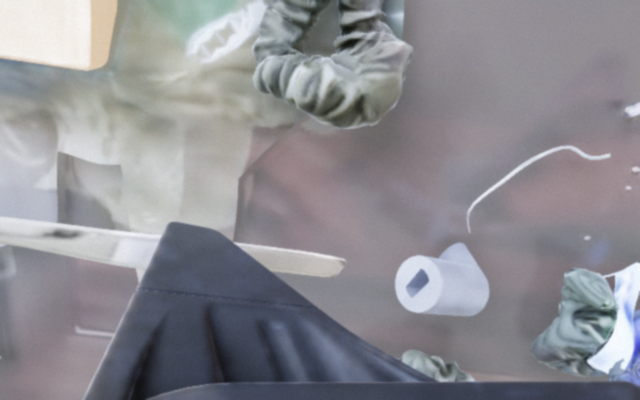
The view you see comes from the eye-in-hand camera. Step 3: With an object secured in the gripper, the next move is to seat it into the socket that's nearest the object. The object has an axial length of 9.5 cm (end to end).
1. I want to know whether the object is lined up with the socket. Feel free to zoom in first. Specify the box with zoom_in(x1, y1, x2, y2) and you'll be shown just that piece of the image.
zoom_in(240, 140, 500, 400)
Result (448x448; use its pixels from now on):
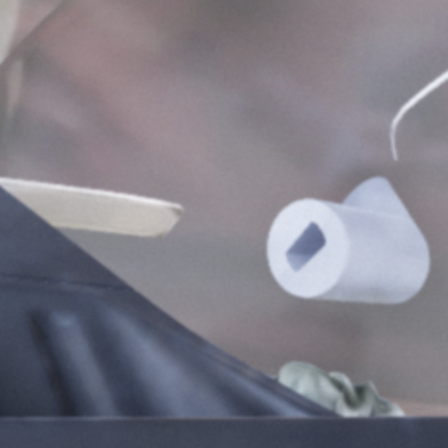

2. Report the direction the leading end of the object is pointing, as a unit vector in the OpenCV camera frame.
[0.74, 0.18, 0.65]

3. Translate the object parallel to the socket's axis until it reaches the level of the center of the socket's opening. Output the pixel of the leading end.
x=274, y=234

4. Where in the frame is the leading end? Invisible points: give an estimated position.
x=177, y=220

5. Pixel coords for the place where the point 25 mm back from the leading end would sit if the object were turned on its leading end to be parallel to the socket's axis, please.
x=49, y=202

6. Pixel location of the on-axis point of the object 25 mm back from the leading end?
x=49, y=206

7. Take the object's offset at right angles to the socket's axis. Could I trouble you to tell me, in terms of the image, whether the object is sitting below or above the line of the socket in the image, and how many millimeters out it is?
Above, 1.5 mm

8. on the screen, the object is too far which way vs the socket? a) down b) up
b

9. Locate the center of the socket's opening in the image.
x=305, y=247

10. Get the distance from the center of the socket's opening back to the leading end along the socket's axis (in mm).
24.5 mm

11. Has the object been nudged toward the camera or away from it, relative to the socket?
Away from it

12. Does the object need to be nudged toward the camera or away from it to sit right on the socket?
Toward it
